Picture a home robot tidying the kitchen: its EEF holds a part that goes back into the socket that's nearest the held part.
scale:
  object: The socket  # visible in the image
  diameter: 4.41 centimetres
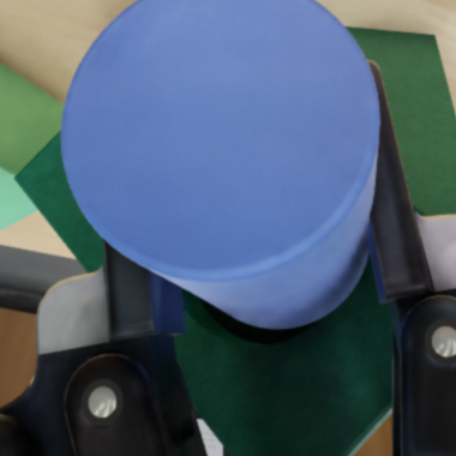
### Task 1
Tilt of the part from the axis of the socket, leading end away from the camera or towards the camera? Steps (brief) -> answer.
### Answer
Leading end at (278, 231)
50 mm back along its center line: (249, 163)
If it were straight, that would be at (189, 190)
The difference has a component of 41.3 px towards the camera
At about 6.08 px/mm, that's 41.3 / 6.08 = 6.8 mm
Its back end leans asin(6.8 / 50) = 8° that way, so its leading end points away from the camera
Answer: away
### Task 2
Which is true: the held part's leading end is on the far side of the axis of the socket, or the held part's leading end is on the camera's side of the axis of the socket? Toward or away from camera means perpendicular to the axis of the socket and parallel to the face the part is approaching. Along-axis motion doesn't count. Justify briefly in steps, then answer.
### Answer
Leading end at (278, 231), socket at (255, 241)
Gap along the axis ≈ 7.8 mm
Pushed straight in, it lands at (288, 236)
Its miss has a component of 28.0 px towards the camera
Scale that way ≈ 4.24 px/mm
Offset = 28.0 / 4.24 = 6.6 mm
Answer: camera's side
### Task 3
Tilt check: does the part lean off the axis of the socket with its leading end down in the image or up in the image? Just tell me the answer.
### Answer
down
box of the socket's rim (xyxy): [167, 145, 351, 345]
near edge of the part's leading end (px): (365, 270)
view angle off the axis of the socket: 19°
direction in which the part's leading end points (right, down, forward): [0.07, 0.40, 0.91]
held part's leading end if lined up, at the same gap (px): (245, 237)
